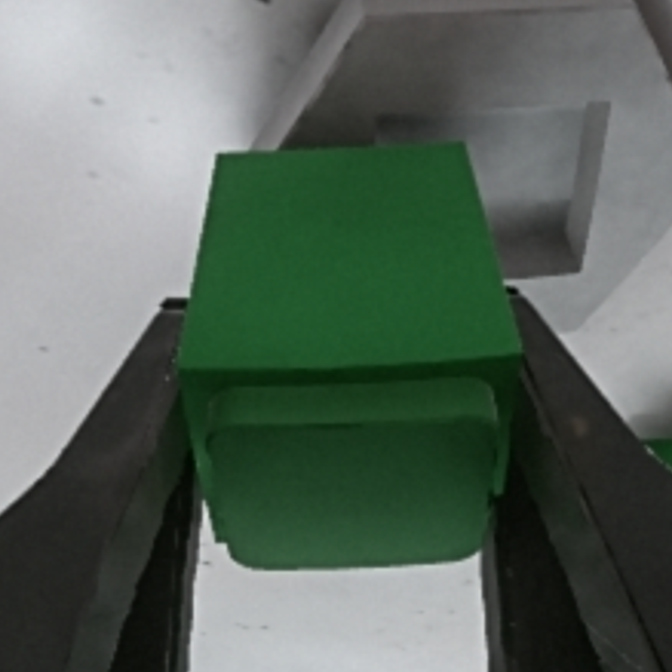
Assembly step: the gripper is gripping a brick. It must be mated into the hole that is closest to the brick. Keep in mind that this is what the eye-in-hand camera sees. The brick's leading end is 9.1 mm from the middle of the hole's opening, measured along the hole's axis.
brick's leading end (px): [344, 244]
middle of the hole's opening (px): [487, 202]
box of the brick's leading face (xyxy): [215, 140, 465, 329]
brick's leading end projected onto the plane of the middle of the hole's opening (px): [342, 202]
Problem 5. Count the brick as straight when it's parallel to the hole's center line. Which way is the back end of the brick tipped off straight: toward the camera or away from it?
The back end is tipped toward the camera.
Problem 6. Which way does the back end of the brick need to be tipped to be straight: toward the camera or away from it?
The back end needs to be tipped away from the camera.
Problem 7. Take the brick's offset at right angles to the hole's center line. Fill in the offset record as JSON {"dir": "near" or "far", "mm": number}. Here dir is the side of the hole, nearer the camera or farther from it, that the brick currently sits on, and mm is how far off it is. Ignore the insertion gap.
{"dir": "near", "mm": 4.7}
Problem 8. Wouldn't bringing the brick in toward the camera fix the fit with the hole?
No
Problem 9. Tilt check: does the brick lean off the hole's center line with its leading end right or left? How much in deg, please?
0 deg
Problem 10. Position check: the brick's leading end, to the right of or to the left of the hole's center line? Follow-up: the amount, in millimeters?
left, 20.7 mm
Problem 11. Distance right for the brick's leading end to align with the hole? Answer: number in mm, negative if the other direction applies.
20.7
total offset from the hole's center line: 21.2 mm
